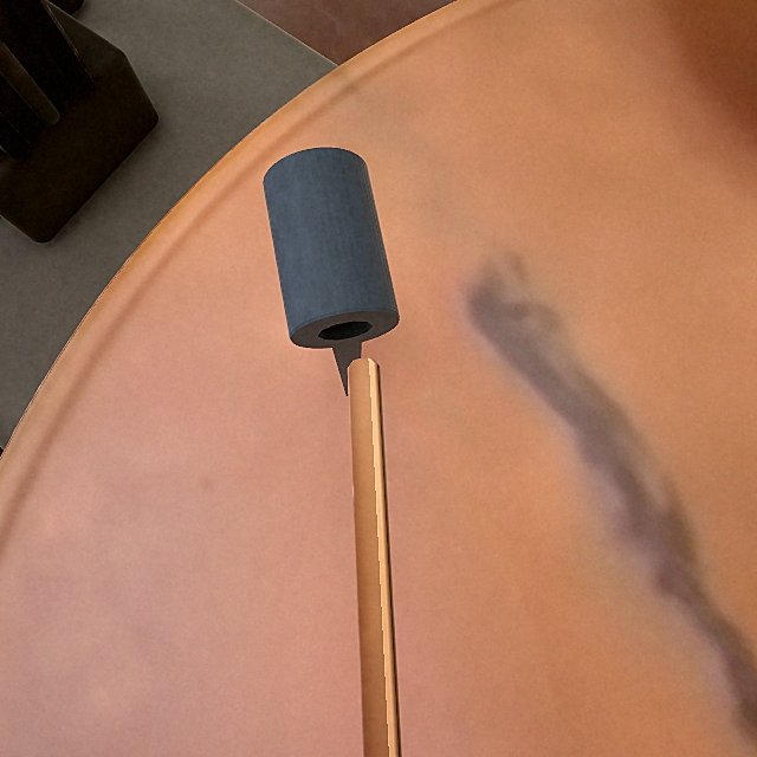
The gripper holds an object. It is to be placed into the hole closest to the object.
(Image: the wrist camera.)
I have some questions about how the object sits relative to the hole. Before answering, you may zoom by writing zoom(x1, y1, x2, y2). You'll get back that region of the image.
zoom(190, 250, 510, 570)
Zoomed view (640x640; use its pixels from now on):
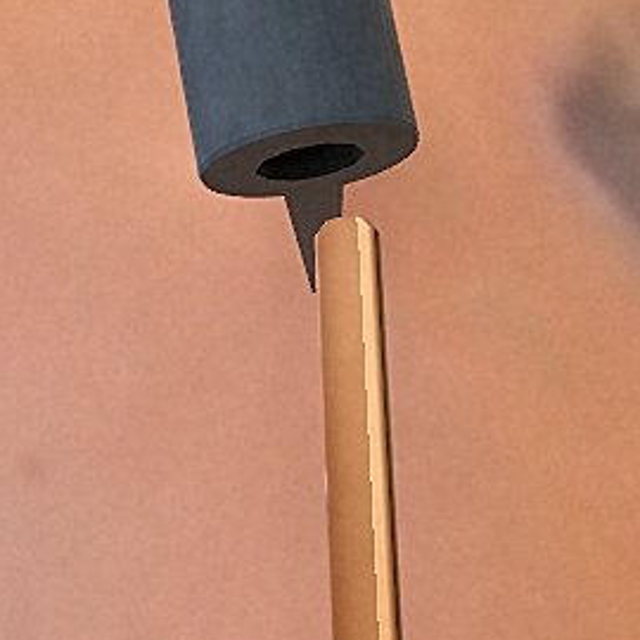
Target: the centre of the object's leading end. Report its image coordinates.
[347, 225]
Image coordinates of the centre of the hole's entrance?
[310, 162]
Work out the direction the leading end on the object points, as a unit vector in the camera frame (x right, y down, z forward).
[-0.05, -0.95, 0.32]
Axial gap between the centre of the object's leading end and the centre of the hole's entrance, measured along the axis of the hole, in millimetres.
8 mm
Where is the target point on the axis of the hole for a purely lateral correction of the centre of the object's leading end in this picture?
[327, 246]
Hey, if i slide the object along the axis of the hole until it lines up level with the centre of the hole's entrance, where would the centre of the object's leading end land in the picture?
[329, 136]
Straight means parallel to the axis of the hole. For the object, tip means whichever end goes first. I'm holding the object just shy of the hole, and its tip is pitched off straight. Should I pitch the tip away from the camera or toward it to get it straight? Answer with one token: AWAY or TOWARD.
TOWARD
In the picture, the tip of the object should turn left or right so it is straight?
left
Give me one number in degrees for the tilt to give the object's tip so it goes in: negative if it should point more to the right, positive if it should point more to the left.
+8°
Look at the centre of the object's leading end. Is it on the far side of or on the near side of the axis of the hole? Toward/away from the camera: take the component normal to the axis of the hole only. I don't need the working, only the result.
Near side
